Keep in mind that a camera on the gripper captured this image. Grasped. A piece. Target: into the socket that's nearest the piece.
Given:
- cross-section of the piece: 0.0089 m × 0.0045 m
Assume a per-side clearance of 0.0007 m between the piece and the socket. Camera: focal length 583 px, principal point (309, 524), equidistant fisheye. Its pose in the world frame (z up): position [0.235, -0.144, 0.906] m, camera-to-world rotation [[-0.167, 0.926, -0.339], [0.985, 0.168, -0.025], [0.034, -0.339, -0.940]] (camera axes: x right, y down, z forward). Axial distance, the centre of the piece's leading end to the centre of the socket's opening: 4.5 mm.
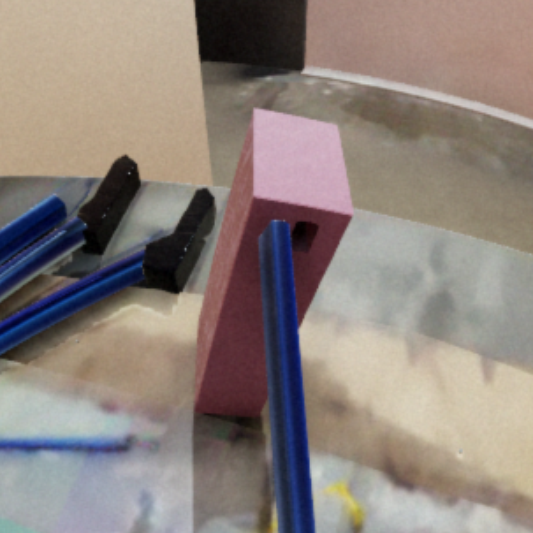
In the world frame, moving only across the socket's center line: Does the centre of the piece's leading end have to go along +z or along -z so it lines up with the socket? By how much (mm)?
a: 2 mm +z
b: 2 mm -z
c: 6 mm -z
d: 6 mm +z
c
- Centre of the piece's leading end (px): (273, 230)
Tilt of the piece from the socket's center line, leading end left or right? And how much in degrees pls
1° left
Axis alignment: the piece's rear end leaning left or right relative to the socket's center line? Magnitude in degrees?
1° right
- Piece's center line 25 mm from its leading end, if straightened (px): (276, 309)
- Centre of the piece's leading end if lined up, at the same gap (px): (303, 249)
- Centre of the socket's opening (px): (302, 236)
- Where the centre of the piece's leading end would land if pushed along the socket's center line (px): (273, 218)
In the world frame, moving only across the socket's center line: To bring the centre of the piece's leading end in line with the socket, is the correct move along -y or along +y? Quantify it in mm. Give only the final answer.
7 mm +y
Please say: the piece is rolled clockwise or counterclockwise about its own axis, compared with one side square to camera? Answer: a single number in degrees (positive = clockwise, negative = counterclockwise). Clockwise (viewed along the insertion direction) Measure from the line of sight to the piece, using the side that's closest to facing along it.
26
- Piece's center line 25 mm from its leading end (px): (280, 324)
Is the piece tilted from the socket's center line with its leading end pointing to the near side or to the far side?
Near side
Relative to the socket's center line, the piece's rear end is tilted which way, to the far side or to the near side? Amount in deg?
14° to the far side
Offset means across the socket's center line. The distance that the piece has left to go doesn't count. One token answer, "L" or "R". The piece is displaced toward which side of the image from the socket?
L
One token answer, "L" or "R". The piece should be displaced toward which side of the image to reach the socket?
R
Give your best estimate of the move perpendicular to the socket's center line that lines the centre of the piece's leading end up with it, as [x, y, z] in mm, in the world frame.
[-1.6, 6.9, -6.4]
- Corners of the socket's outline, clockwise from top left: (297, 219), (320, 224), (308, 253), (285, 249)
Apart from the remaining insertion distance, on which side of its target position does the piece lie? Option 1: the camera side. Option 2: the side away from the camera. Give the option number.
1
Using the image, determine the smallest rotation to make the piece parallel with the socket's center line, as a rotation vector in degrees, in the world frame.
[3, -13, -2]
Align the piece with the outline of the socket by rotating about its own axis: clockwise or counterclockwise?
Counterclockwise
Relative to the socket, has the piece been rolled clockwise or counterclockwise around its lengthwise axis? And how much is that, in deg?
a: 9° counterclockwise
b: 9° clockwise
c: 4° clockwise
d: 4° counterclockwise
b
